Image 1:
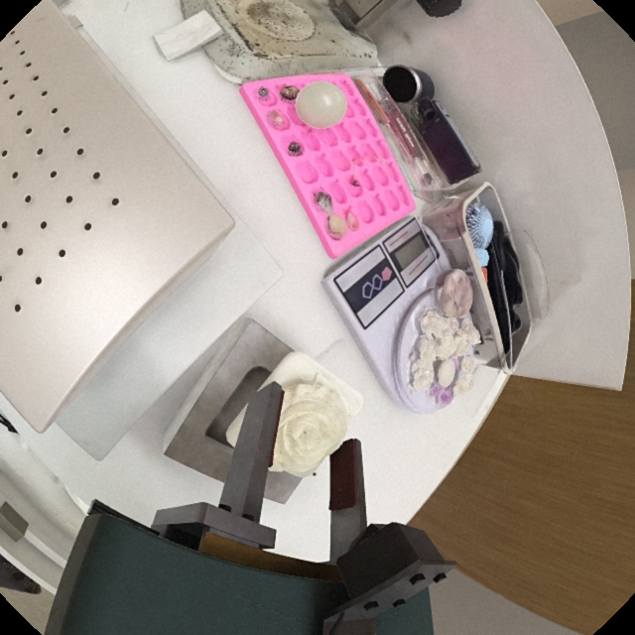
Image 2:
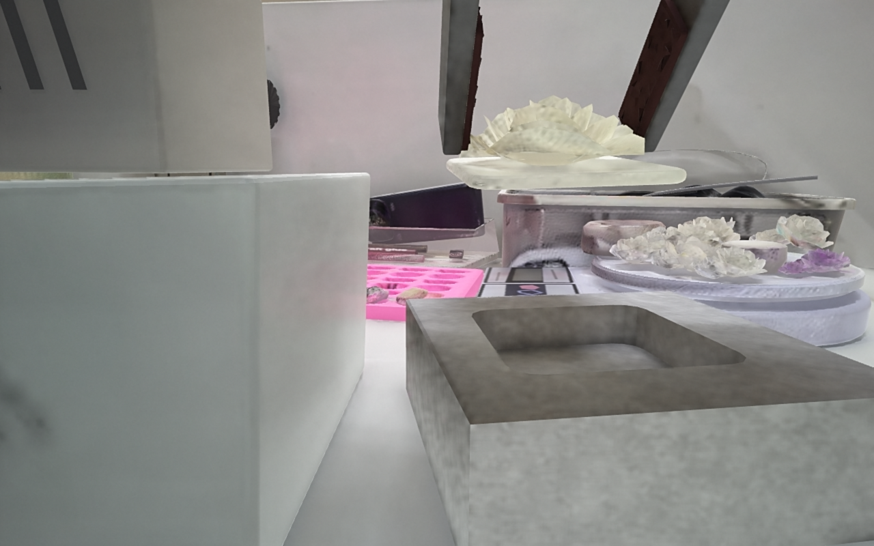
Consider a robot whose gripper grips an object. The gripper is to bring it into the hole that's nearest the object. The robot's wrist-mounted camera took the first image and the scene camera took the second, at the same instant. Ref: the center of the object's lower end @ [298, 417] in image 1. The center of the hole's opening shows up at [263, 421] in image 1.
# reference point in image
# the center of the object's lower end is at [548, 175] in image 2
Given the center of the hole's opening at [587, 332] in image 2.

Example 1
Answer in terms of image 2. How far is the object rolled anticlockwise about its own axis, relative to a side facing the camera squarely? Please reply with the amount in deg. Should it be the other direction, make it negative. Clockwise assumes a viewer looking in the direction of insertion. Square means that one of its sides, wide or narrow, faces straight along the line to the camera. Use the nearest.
19.1
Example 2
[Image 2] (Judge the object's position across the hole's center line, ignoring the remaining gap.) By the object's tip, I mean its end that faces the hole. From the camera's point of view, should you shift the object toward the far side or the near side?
The near side
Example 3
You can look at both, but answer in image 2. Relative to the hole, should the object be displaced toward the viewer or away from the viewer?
Toward the viewer
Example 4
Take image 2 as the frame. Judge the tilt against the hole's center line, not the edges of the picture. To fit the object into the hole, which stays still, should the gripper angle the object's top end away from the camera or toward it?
Angle the top end 5.3 degrees away from the camera.
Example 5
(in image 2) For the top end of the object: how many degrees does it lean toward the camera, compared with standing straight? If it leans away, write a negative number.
+5.3°
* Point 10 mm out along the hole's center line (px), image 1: [268, 426]
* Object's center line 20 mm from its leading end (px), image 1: [313, 432]
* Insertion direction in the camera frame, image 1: [-0.50, -0.04, 0.87]
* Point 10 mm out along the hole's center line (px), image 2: [589, 300]
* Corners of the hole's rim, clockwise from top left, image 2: [459, 310], [634, 304], [762, 363], [515, 376]
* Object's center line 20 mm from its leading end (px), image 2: [551, 109]
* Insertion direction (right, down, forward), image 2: [-0.01, 0.98, 0.18]
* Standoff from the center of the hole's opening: 46.6 mm
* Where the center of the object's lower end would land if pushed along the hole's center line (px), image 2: [543, 318]
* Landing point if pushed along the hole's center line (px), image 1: [269, 395]
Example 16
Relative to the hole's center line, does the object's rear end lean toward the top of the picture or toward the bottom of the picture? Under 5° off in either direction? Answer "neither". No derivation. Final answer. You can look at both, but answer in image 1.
neither
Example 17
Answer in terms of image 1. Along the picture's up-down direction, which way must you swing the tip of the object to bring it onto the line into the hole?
Downward
